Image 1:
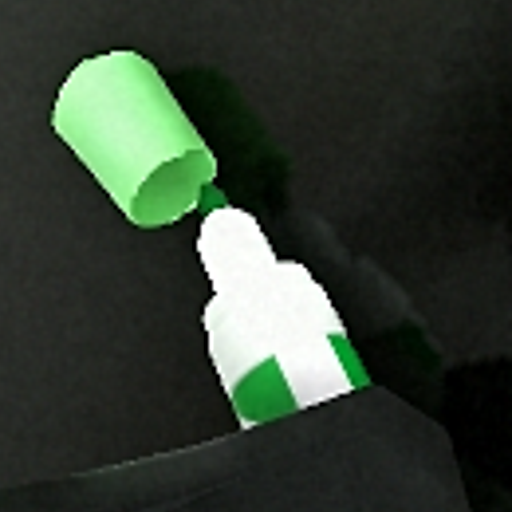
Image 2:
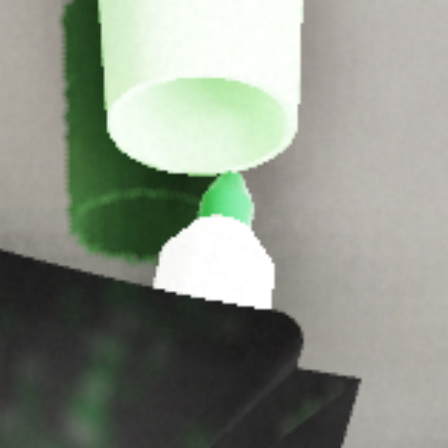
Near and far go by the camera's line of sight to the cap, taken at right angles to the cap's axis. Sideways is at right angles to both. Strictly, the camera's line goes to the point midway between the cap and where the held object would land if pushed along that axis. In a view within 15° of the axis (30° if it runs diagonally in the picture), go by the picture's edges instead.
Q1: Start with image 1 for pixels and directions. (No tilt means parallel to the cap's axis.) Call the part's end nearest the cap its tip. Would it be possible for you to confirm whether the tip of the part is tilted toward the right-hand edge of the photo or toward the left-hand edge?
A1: It is tilted toward the right-hand edge.

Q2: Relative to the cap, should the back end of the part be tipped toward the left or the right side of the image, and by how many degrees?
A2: Toward the right side, 11 degrees

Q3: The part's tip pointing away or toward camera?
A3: toward

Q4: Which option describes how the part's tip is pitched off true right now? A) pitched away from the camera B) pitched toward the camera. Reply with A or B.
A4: B

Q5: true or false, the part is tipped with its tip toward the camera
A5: true

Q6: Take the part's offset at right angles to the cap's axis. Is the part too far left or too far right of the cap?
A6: right
